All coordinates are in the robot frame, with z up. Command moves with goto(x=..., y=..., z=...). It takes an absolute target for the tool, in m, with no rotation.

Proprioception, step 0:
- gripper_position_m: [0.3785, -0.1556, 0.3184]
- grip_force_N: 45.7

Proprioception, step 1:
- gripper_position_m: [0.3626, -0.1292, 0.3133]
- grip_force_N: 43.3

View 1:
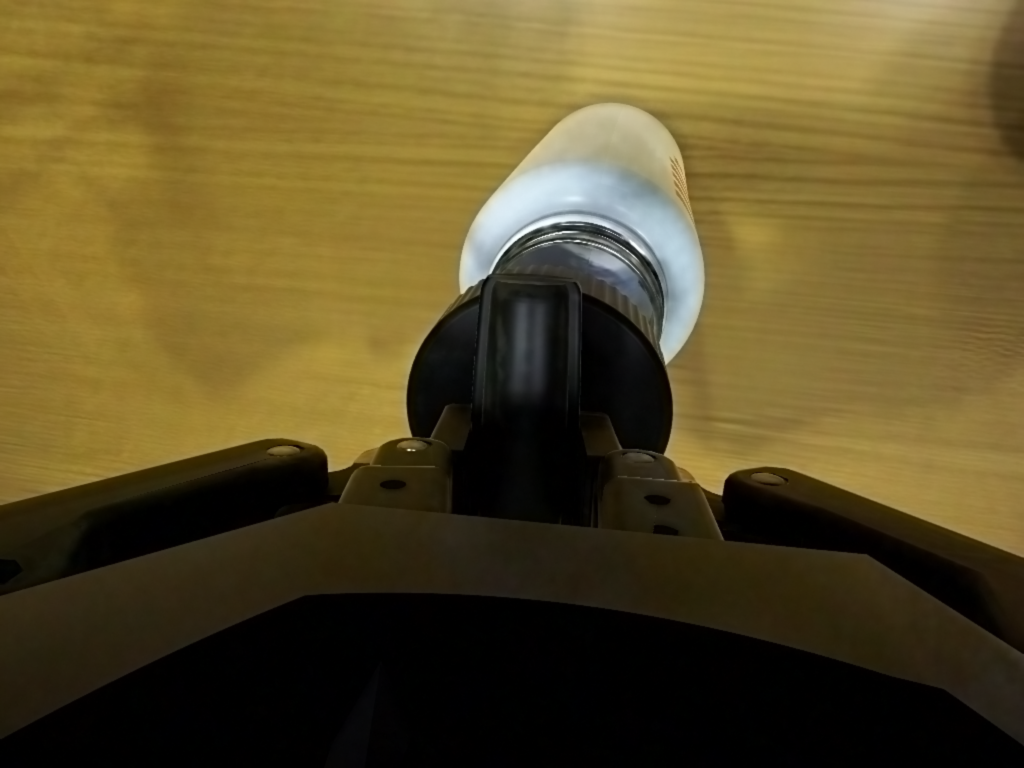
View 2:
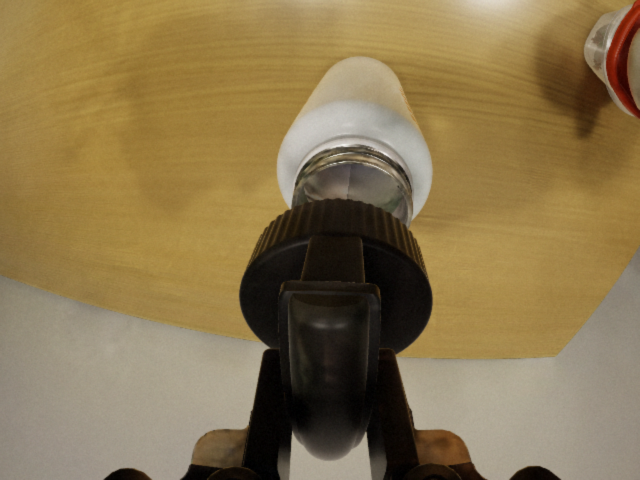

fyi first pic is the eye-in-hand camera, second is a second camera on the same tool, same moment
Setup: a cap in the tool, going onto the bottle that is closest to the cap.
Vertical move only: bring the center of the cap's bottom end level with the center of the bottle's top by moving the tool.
goto(x=0.3626, y=-0.1292, z=0.2769)

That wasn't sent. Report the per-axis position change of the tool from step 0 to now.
[-0.0159, 0.0264, -0.0051]

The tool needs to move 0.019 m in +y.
goto(x=0.3626, y=-0.1102, z=0.3133)
